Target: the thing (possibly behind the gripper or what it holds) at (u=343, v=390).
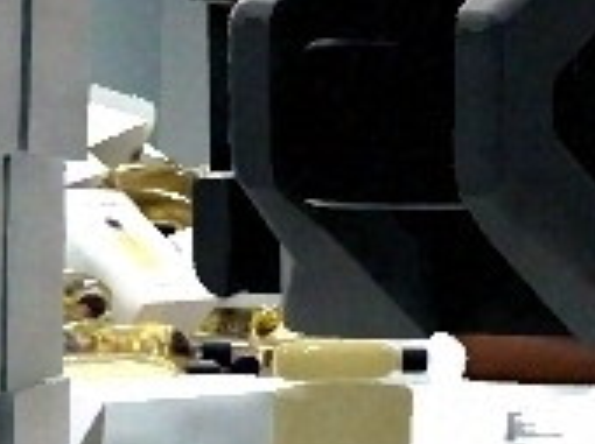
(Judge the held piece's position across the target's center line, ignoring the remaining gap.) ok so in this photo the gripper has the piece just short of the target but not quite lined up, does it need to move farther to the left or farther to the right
farther to the left
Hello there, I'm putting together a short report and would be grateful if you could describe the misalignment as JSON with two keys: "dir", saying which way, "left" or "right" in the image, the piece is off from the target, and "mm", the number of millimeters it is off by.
{"dir": "right", "mm": 3.6}
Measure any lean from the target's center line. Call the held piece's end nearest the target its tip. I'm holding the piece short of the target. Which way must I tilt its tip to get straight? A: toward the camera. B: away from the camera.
A
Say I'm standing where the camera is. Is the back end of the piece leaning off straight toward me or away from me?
Toward
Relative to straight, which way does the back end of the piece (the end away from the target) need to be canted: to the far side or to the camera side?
Far side
